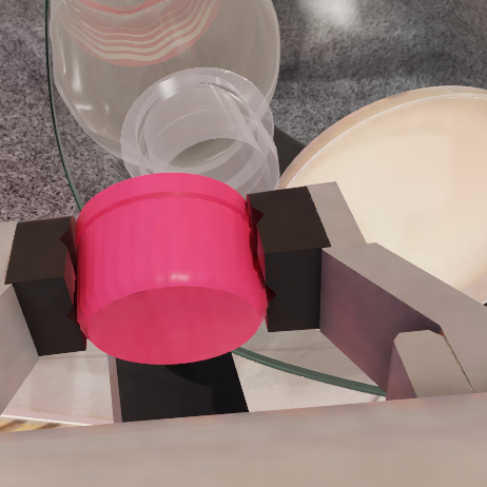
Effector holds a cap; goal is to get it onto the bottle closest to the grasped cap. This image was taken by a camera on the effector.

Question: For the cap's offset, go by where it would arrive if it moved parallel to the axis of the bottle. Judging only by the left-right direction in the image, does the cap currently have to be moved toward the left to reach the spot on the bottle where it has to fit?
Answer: No
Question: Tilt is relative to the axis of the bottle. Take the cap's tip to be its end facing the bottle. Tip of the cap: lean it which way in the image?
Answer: Left
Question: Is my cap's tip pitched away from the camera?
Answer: No.
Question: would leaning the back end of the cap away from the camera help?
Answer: no
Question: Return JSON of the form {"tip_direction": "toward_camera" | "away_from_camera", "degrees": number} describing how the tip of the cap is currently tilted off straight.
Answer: {"tip_direction": "toward_camera", "degrees": 15}
